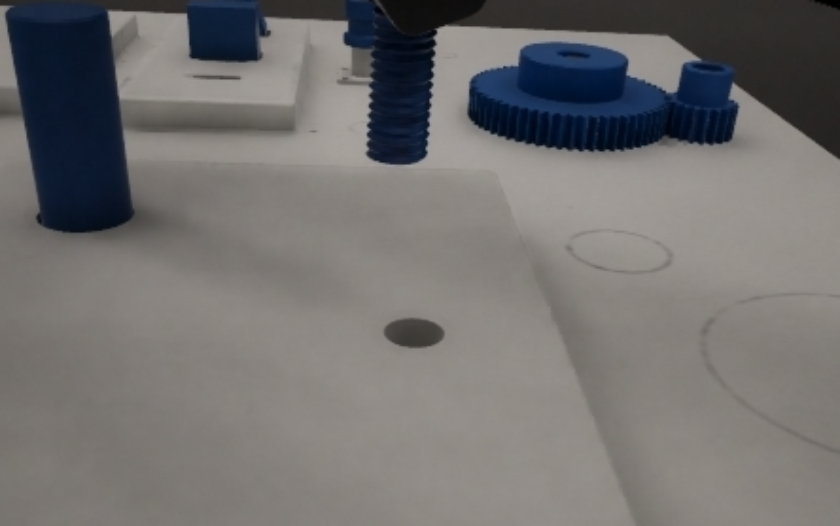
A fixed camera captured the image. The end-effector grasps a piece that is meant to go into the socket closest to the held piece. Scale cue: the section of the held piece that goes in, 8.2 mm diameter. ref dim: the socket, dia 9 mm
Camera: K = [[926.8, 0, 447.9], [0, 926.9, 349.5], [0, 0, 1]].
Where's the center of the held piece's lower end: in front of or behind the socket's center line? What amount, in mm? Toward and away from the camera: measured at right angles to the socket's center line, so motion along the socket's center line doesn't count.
In front, 2.7 mm

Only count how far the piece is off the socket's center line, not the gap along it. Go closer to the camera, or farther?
Farther.

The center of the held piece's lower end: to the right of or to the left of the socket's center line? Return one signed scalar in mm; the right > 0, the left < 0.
-3.5

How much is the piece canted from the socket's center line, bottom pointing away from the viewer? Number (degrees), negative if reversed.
0

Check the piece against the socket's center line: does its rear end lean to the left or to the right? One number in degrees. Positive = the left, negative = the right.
-2
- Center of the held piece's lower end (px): (396, 155)
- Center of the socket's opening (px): (414, 331)
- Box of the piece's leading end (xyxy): [365, 145, 427, 165]
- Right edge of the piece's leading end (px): (427, 157)
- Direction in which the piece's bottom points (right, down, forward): [-0.09, 0.86, 0.50]
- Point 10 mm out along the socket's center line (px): (417, 271)
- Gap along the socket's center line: 28.2 mm
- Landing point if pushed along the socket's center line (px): (390, 339)
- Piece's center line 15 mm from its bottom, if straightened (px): (400, 39)
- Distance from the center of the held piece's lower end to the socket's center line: 4.4 mm
